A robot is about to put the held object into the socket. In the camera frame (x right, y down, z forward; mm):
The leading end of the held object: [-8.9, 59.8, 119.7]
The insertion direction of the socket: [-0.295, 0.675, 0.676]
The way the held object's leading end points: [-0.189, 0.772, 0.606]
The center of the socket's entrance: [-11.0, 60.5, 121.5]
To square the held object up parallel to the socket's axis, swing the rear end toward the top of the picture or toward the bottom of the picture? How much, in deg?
7° down
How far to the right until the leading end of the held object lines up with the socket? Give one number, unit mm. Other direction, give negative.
-1
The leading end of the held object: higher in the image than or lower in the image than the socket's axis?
lower
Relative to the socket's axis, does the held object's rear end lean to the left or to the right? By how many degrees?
6° left
